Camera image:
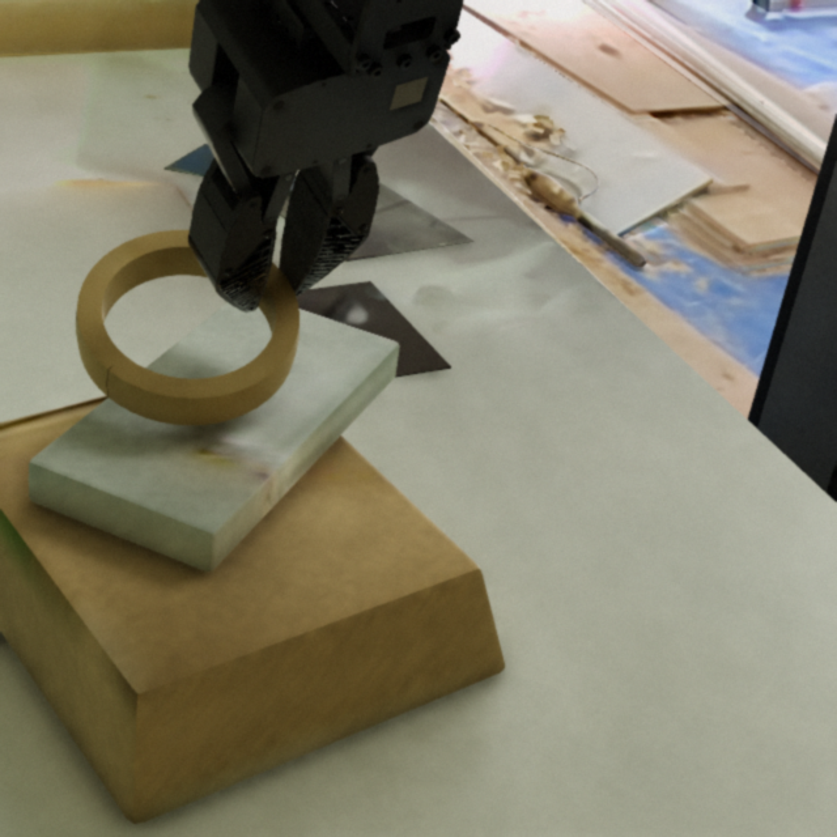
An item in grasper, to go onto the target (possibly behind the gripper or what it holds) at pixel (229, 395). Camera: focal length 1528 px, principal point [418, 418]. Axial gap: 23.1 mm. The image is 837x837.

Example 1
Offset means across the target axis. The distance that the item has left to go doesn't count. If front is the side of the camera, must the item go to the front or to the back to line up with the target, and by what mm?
To the front, 8.5 mm.
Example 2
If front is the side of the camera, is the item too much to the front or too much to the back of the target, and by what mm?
Too much to the back, 8.5 mm.
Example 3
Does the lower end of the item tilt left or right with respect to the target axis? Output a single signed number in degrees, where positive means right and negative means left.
-0.9
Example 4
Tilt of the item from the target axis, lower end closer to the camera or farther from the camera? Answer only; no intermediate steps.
farther
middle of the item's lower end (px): [187, 339]
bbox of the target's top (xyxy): [26, 287, 400, 533]
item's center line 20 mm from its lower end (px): [189, 310]
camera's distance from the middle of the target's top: 69.8 cm
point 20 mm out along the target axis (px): [232, 358]
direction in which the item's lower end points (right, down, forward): [-0.16, 0.60, 0.79]
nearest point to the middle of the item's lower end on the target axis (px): [232, 352]
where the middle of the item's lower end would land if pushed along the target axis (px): [185, 382]
